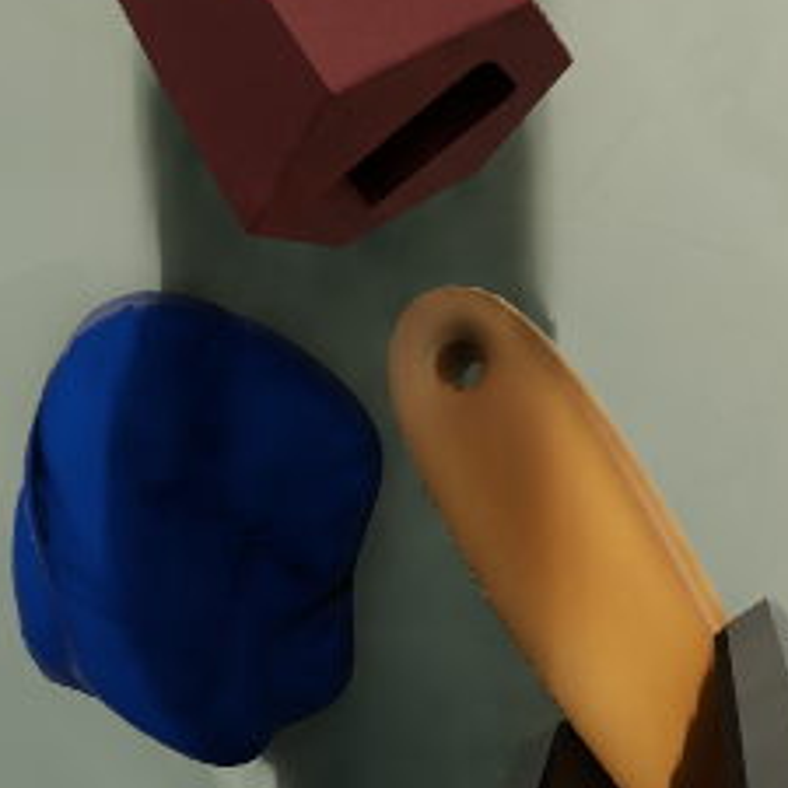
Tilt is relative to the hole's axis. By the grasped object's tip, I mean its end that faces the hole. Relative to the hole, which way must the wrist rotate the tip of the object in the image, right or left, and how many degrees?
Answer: Left, 3 degrees
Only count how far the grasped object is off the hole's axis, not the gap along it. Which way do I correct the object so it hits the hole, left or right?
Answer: right
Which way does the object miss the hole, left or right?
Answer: left
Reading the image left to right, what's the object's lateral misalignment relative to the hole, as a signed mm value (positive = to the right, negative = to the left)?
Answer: -11 mm
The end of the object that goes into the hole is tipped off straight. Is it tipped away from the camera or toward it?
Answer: away
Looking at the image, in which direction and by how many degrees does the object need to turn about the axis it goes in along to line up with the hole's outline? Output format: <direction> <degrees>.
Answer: counterclockwise 7
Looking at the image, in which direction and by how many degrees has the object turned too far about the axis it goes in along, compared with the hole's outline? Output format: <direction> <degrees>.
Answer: clockwise 7
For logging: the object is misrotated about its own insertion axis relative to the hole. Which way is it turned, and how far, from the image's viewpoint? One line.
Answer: clockwise 7 degrees
